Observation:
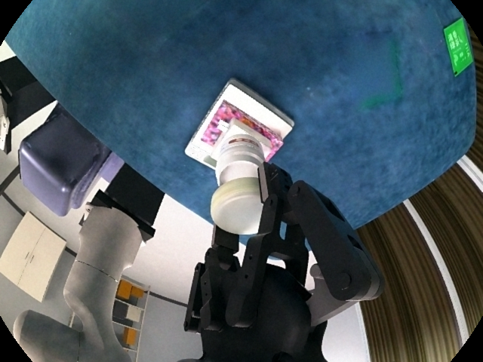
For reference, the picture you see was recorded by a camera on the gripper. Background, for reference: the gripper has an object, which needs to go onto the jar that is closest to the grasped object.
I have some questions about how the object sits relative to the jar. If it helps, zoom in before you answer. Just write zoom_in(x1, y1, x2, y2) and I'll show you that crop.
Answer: zoom_in(180, 110, 310, 240)
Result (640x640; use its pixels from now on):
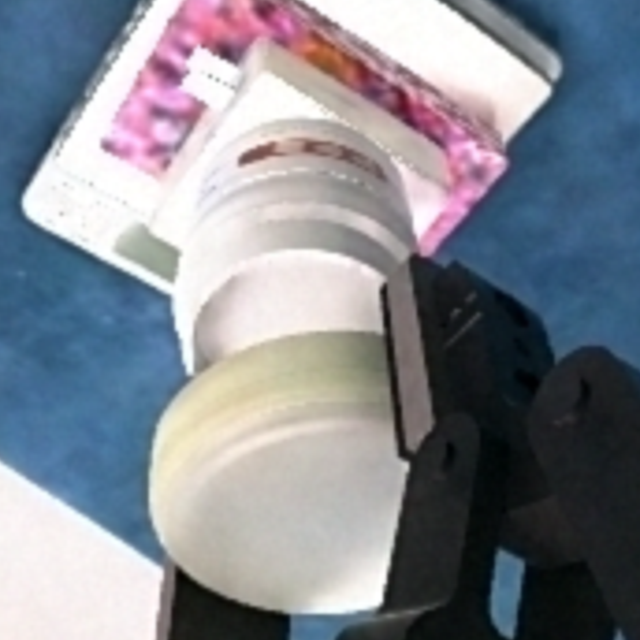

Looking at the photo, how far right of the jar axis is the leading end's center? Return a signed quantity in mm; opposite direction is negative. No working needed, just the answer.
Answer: 4.3

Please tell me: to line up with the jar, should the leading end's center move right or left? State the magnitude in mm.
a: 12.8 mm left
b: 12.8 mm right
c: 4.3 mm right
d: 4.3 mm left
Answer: d

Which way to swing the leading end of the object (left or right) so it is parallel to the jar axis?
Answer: Right
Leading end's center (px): (327, 459)
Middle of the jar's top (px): (300, 349)
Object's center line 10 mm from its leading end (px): (332, 509)
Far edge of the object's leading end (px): (325, 558)
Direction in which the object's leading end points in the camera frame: [-0.06, -0.68, 0.74]
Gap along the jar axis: 29.6 mm
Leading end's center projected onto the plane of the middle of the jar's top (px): (324, 340)
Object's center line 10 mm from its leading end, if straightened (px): (328, 507)
